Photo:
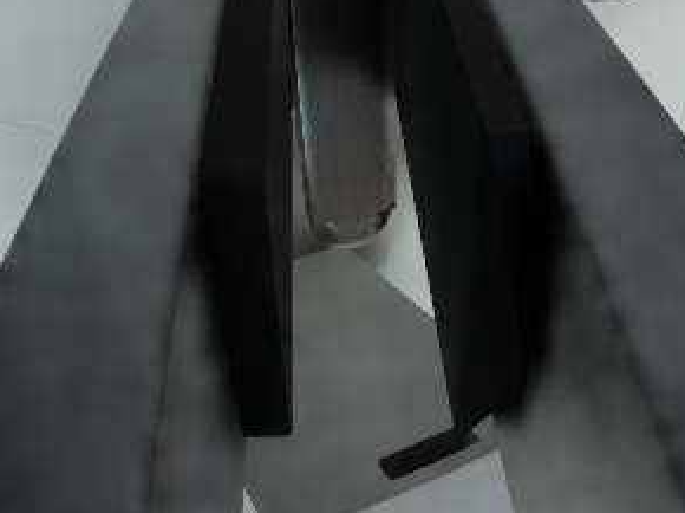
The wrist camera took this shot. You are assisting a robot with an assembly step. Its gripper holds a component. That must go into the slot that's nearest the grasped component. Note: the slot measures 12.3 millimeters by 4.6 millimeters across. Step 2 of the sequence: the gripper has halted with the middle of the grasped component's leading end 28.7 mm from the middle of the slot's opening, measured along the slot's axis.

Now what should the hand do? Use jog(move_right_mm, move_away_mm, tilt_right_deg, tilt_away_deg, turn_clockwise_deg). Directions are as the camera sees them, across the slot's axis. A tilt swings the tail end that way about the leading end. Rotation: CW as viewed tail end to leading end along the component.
jog(4.9, -3.0, -4, 9, -8)

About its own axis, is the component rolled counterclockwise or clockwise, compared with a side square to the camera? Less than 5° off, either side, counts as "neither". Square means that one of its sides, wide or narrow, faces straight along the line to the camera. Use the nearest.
counterclockwise
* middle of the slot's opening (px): (428, 451)
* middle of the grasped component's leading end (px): (353, 246)
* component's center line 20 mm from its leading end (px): (341, 80)
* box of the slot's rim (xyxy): [374, 422, 482, 481]
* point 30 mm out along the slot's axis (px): (399, 241)
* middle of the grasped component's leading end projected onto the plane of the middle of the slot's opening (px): (385, 442)
